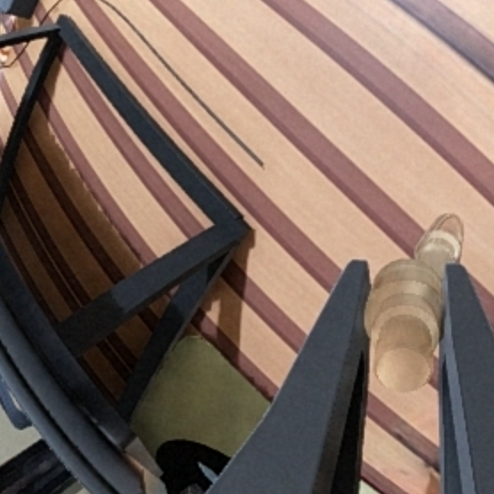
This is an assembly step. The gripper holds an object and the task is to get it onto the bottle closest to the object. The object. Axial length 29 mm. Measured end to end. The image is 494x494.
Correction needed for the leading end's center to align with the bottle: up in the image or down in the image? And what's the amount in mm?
1.1 mm down
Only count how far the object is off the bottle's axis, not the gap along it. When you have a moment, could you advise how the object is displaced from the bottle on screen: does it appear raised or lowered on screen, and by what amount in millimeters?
Raised, 1.1 mm
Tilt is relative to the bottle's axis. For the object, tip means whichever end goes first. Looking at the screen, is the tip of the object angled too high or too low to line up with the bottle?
Too high
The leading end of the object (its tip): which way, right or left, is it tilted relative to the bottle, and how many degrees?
Left, 8°
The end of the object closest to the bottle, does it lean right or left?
It leans left.
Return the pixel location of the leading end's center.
(407, 292)
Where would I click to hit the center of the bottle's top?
(434, 262)
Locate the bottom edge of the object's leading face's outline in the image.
(407, 325)
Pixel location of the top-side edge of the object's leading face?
(407, 258)
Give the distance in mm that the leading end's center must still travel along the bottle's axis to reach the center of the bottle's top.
Unclear when looking along the axis: about 24 to 37 mm. A side view would settle it.
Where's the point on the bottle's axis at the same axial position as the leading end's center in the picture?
(418, 298)
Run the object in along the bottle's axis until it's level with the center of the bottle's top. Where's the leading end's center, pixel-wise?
(426, 258)
